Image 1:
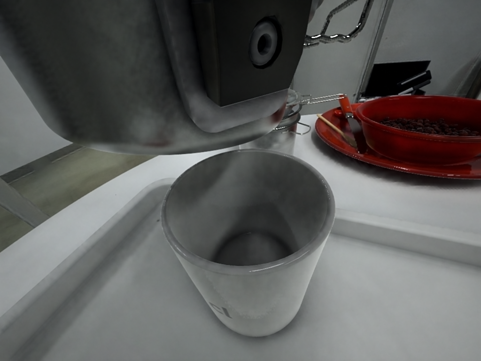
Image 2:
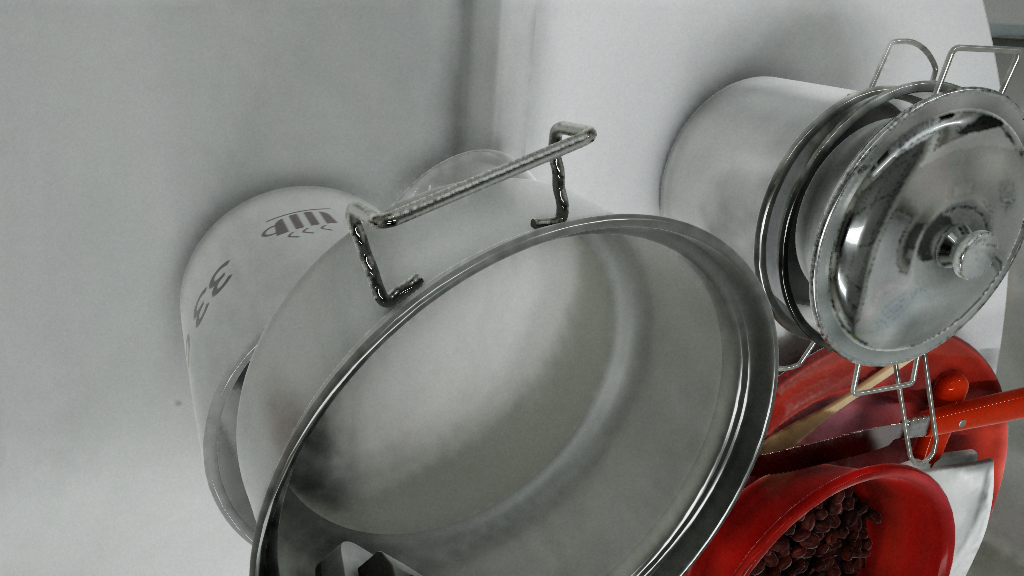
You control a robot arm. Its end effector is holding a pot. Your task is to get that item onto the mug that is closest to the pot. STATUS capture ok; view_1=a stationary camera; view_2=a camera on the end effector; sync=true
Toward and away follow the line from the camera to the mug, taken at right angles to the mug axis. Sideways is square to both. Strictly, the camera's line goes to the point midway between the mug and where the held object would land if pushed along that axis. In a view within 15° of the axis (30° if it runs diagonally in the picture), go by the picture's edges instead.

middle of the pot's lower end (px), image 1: (185,115)
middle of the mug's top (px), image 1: (244,187)
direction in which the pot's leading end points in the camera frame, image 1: [-0.04, 0.81, 0.58]
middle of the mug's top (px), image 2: (377,435)
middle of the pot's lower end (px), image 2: (457,379)
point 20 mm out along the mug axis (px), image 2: (399,479)
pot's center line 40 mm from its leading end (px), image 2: (564,504)
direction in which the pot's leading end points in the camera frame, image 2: [-0.50, -0.43, 0.76]
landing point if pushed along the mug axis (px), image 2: (413,322)
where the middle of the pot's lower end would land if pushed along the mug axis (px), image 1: (201,169)
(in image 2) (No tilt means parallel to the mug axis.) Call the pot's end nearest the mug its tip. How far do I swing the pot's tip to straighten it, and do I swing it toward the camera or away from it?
9°, away from the camera
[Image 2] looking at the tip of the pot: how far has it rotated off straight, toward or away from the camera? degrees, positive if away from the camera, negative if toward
-9°
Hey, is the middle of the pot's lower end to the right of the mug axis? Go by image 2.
yes
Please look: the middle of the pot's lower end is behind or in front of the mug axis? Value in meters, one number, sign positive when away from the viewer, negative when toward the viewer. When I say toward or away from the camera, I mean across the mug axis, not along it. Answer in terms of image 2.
-0.022
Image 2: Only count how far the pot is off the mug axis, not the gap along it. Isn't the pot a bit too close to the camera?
Yes
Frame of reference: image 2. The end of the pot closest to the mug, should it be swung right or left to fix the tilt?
It should be swung right.
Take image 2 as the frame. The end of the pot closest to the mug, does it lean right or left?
It leans left.
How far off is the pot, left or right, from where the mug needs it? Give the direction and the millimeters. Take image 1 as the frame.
20 mm left
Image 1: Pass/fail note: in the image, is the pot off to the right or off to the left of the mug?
Off to the left
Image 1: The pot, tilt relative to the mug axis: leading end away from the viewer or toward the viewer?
toward
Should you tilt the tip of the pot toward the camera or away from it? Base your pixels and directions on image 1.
away
